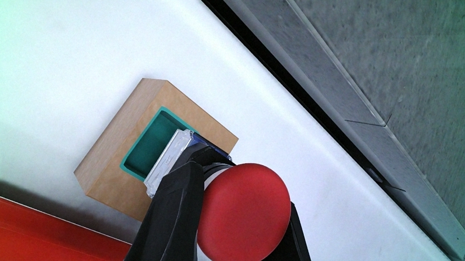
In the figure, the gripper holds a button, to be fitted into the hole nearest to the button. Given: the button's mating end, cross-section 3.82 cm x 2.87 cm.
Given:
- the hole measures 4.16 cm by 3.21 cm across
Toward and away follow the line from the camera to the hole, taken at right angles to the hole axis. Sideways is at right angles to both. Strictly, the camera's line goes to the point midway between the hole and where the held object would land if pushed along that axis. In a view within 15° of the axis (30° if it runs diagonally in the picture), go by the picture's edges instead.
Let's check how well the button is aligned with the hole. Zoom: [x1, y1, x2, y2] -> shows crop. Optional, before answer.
[0, 1, 260, 261]
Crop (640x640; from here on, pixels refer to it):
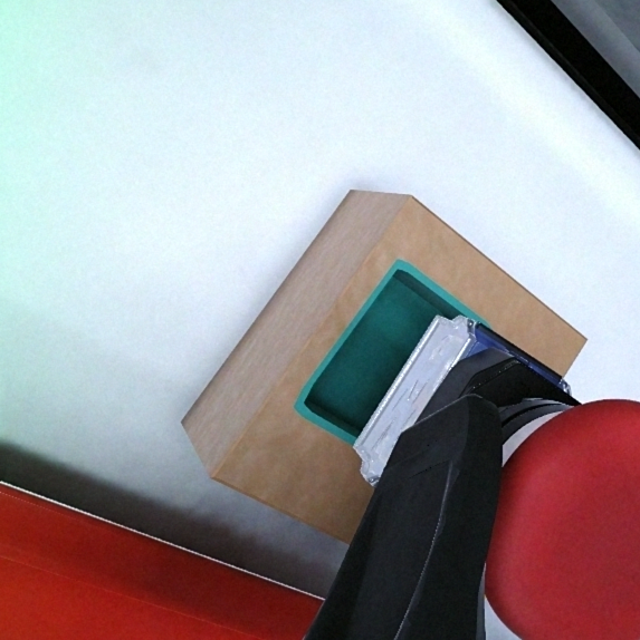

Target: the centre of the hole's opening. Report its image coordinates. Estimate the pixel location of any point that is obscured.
[399, 366]

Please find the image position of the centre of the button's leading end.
[447, 409]

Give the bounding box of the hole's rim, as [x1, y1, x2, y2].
[299, 264, 488, 463]

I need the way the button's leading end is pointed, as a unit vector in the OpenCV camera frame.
[-0.46, -0.15, 0.88]

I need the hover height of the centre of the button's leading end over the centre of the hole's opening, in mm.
33.7 mm

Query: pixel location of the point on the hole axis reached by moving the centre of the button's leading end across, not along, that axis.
[455, 398]

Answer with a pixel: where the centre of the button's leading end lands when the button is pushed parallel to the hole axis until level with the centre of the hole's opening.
[392, 376]

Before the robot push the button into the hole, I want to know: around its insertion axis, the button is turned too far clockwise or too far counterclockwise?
Too far counterclockwise

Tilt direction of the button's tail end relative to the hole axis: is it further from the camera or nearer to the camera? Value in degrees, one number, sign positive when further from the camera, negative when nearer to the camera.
-6

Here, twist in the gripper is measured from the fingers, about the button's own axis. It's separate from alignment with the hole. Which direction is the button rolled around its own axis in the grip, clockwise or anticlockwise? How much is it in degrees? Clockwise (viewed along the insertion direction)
clockwise, 6°

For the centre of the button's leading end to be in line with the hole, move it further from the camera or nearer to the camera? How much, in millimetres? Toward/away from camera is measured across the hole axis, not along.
further, 0.3 mm
